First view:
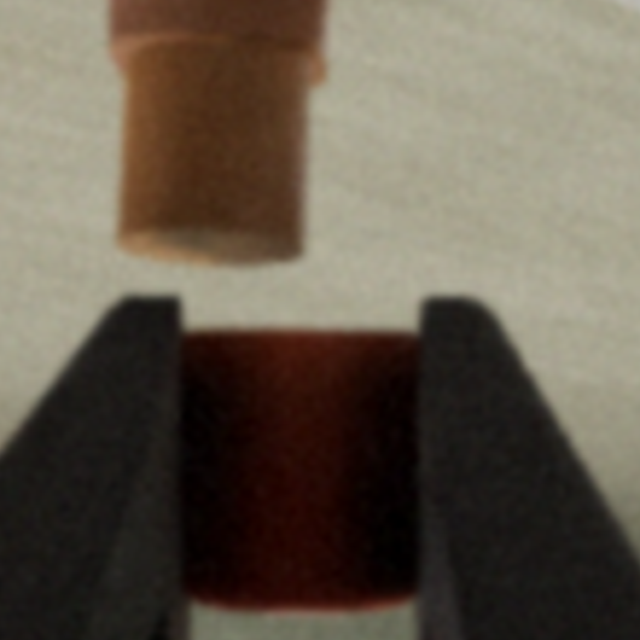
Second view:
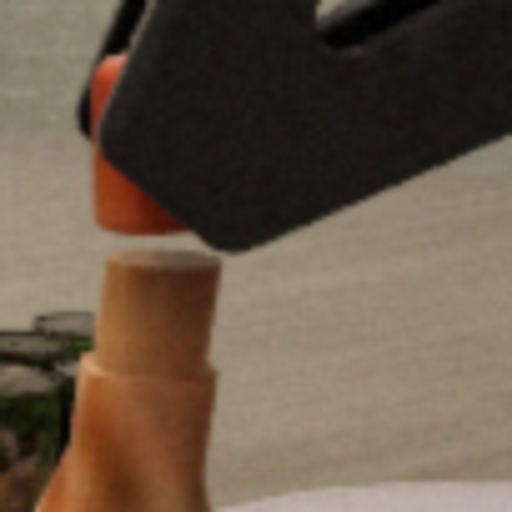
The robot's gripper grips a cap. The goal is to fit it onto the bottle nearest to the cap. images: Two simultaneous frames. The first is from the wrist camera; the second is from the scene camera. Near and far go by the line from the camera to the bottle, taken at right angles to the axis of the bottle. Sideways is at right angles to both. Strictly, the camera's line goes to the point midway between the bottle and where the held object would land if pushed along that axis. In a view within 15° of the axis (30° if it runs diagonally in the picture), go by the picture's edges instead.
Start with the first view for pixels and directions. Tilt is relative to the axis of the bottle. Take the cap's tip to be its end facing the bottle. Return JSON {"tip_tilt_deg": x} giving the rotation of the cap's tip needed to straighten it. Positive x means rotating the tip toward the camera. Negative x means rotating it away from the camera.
{"tip_tilt_deg": -8}
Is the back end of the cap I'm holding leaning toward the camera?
No.
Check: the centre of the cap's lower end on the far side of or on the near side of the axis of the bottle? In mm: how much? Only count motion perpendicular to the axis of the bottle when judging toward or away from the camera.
0.1 mm to the far side
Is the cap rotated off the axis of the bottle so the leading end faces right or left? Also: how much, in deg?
2° left
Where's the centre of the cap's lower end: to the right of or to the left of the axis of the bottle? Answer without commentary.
right
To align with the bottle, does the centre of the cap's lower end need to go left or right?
left
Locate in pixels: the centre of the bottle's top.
[211, 248]
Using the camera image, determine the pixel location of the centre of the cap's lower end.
[301, 329]
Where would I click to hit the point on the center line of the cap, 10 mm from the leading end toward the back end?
[300, 534]
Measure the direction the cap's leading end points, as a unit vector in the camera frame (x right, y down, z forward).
[0.00, -0.99, 0.16]
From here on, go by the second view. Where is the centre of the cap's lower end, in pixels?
[175, 221]
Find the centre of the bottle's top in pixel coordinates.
[163, 258]
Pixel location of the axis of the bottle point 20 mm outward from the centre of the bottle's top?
[198, 8]
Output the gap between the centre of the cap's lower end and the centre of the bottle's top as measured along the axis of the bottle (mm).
3.8
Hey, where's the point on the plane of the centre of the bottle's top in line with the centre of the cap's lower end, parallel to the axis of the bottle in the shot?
[168, 268]
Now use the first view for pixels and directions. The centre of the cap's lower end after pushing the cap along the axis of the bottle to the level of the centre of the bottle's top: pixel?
[304, 252]
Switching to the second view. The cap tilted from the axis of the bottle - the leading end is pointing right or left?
right
